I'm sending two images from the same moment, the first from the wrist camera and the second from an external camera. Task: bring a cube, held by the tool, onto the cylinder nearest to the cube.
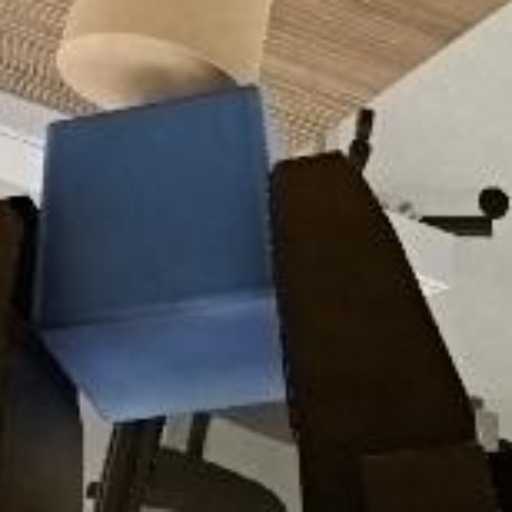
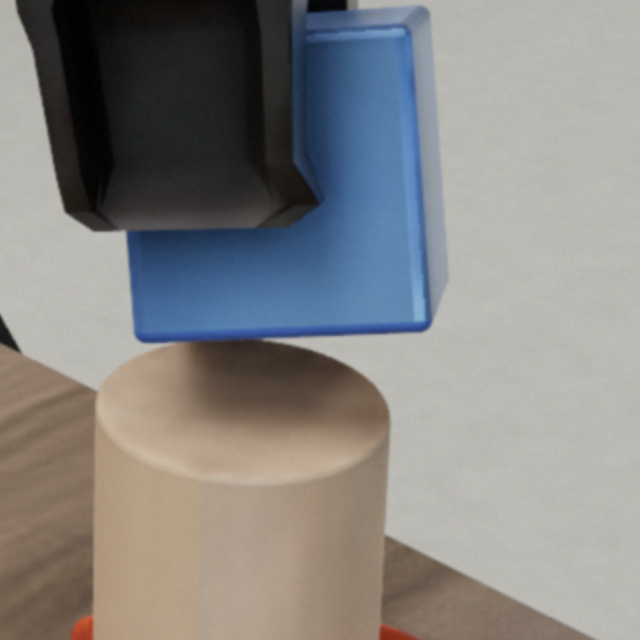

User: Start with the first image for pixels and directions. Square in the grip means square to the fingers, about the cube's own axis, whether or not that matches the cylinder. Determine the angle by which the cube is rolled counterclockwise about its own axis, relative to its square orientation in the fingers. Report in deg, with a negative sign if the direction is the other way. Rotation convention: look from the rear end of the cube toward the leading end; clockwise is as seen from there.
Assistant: -1
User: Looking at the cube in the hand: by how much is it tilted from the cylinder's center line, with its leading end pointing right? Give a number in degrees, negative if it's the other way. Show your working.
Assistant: Leading end at [176, 158]
20 mm back along its center line: [182, 294]
If it were straight, that would be at [143, 303]
The difference has a component of 35.1 px right
At about 7.9 px/mm, that's 35.1 / 7.9 = 4.4 mm
Its rear end leans asin(4.4 / 20) = 13° that way, so its leading end points left
Answer: -13
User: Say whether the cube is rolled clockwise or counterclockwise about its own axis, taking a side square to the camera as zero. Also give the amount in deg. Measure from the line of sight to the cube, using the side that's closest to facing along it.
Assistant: Counterclockwise, 14°
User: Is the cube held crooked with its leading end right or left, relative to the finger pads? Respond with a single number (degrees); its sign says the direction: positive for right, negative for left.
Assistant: 0
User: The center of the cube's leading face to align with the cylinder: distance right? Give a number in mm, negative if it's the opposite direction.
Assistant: -5.8
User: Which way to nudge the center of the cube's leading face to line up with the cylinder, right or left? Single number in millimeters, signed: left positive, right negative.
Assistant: +5.8
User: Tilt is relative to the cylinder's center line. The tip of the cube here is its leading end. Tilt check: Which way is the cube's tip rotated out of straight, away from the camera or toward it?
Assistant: The tip is rotated 15° away from the camera.
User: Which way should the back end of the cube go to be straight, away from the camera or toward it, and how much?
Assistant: Away from the camera, 15 degrees.
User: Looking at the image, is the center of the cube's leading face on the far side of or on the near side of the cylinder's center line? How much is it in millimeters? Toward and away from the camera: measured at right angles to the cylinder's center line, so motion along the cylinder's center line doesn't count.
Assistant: Far side, 2.6 mm
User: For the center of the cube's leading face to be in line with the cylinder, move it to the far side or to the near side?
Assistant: Near side
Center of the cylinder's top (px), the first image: [151, 88]
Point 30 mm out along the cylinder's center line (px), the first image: [96, 301]
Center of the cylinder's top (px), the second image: [242, 404]
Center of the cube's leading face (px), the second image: [297, 314]
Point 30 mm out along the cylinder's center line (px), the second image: [253, 125]
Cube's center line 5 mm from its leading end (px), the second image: [293, 264]
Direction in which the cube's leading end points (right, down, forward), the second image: [0.09, 0.99, 0.07]
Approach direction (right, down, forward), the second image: [0.03, 0.92, 0.39]
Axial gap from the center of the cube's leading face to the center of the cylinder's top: 8.2 mm
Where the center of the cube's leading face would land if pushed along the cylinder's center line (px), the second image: [293, 387]
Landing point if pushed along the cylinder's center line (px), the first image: [189, 105]
